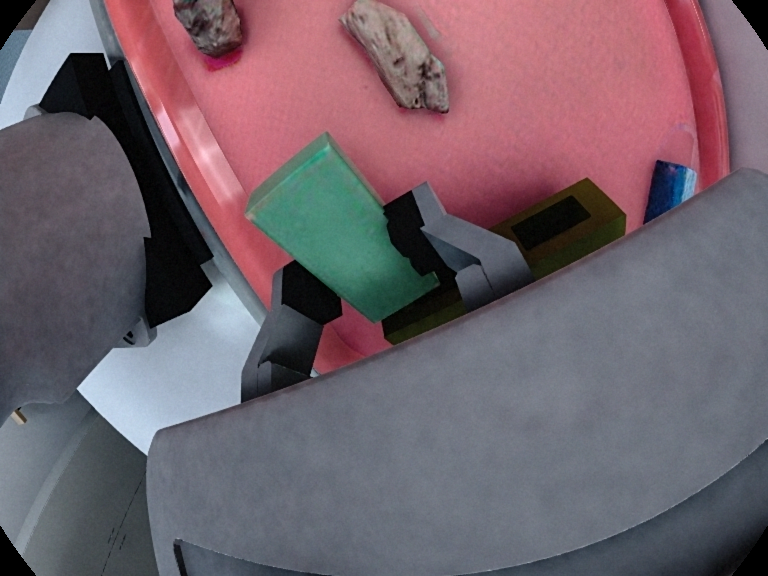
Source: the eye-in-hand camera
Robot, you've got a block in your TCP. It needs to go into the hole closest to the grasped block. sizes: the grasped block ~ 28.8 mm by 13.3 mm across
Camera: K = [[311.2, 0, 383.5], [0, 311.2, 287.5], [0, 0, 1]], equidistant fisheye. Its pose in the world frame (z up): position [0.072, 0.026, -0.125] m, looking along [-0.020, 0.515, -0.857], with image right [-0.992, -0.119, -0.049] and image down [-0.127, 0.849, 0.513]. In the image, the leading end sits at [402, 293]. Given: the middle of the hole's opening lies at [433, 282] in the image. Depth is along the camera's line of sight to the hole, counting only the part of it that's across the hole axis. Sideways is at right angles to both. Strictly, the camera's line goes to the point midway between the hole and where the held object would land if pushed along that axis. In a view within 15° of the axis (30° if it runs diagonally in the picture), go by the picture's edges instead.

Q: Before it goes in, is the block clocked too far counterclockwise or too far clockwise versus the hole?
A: counterclockwise
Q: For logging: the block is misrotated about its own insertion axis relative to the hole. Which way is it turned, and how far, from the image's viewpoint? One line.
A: counterclockwise 5 degrees
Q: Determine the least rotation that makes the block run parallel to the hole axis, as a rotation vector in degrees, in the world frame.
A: [0, 0, 0]
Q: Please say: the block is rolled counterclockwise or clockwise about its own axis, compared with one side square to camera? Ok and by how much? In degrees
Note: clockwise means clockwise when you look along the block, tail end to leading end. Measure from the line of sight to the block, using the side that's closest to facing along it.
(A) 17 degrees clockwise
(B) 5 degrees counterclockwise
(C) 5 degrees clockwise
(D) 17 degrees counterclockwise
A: A
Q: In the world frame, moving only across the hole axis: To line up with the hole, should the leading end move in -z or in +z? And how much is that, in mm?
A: -z, 4.1 mm
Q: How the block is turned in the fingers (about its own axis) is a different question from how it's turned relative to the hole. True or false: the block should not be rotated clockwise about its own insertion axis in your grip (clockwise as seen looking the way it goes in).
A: False
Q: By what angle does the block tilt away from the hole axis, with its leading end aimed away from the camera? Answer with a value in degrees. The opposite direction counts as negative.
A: -1
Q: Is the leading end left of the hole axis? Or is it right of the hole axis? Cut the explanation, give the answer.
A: left
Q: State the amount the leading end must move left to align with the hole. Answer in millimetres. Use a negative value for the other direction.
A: -11.7
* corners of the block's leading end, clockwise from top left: [367, 299], [429, 261], [441, 285], [374, 325]
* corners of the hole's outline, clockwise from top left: [397, 285], [461, 252], [473, 278], [404, 312]
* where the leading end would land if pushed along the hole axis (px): [411, 302]
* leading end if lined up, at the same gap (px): [425, 271]
